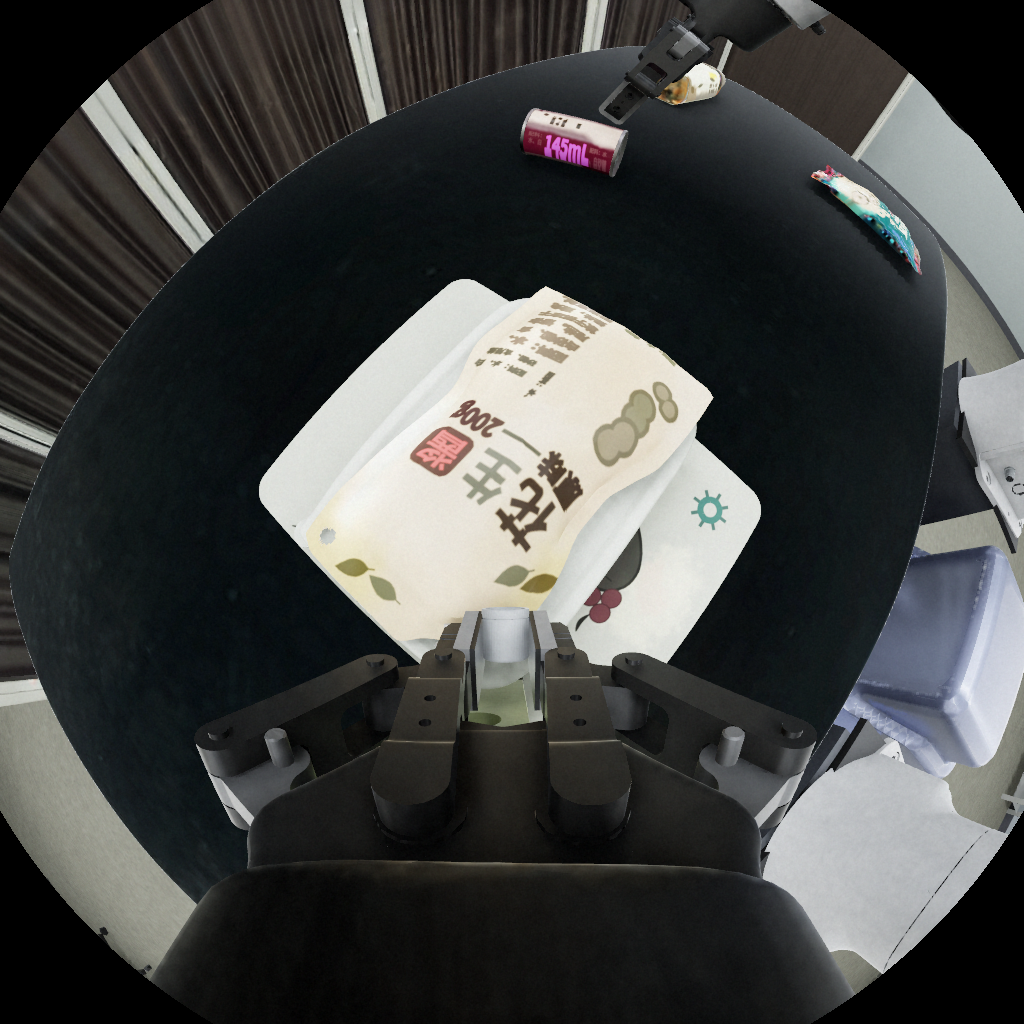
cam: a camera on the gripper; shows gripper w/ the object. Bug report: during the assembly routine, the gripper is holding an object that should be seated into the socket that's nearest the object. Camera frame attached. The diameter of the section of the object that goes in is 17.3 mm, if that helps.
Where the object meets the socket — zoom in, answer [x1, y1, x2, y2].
[410, 580, 610, 780]
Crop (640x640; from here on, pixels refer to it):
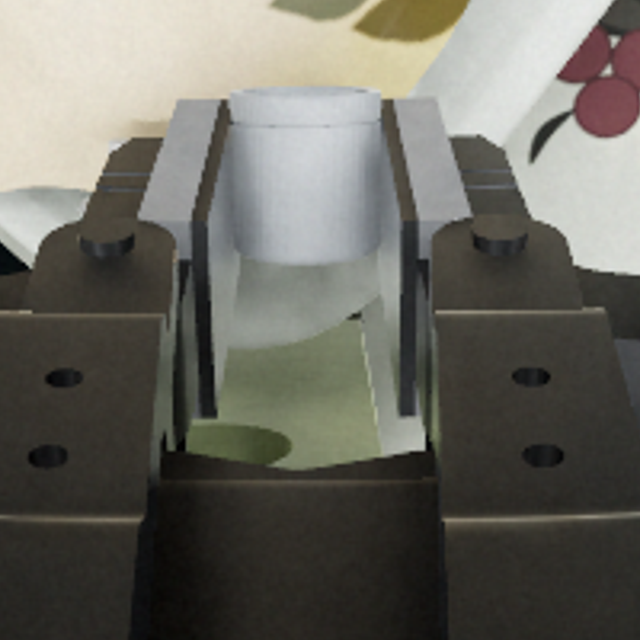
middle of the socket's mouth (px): (217, 446)
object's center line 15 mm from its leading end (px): (305, 124)
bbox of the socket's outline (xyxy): [141, 423, 293, 471]
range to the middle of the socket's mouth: 16.4 cm
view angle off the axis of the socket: 71.0°
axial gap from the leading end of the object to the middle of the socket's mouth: 25.2 mm
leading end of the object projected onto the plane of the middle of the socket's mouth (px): (310, 455)
